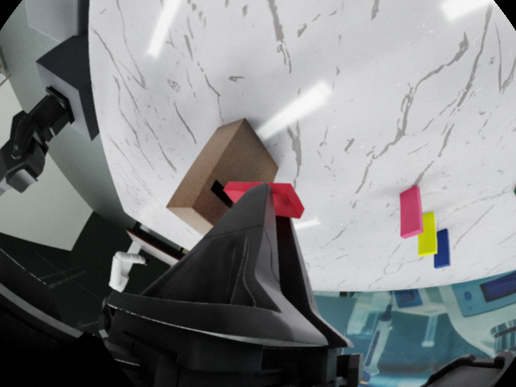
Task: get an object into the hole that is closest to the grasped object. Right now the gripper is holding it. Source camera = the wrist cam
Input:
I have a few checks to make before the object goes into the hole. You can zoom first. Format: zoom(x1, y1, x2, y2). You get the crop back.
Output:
zoom(180, 110, 330, 260)
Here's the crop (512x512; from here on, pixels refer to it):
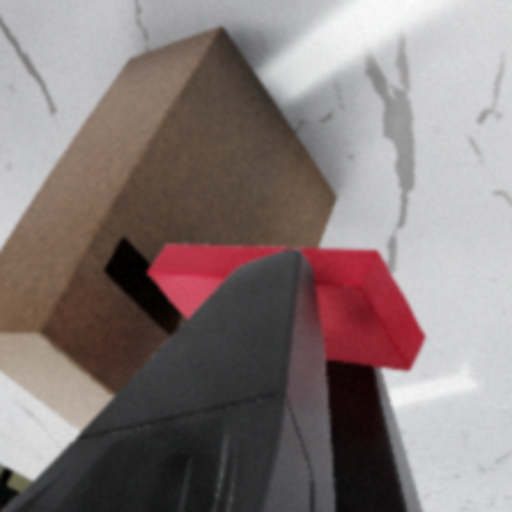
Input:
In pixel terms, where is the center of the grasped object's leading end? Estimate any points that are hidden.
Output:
(185,294)
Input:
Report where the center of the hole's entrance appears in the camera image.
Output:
(147,288)
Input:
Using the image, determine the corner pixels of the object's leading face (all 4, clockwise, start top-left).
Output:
(165,242), (222,314), (205,342), (144,271)
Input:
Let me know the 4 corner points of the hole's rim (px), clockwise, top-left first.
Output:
(123,235), (187,302), (171,337), (103,271)
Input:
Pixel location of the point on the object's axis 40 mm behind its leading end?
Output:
(374,311)
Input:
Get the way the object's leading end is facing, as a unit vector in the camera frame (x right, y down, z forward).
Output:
[-0.75, -0.05, 0.66]
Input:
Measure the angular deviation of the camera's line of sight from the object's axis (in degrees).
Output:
42°
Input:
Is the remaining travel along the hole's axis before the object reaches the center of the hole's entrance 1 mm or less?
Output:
no
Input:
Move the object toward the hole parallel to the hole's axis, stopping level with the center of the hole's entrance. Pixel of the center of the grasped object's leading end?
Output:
(141,296)
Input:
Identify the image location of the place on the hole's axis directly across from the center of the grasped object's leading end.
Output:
(191,285)
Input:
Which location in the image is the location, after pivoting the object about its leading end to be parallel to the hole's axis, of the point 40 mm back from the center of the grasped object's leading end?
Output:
(386,284)
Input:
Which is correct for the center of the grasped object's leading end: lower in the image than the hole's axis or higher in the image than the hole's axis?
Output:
lower
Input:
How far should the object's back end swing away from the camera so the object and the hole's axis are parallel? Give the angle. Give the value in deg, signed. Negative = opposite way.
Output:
+5
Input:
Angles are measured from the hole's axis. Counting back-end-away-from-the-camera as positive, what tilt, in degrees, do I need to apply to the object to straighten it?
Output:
5 degrees
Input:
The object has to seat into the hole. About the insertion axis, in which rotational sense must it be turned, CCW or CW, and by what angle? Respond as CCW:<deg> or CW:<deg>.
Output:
CCW:4
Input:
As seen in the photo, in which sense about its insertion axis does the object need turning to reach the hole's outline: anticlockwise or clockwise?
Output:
anticlockwise
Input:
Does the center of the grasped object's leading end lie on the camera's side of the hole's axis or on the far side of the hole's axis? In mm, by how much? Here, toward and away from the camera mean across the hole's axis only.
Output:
camera's side, 1.7 mm
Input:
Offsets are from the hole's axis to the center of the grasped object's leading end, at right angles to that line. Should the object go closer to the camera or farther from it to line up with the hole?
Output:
Farther
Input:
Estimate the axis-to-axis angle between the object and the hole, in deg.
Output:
7°
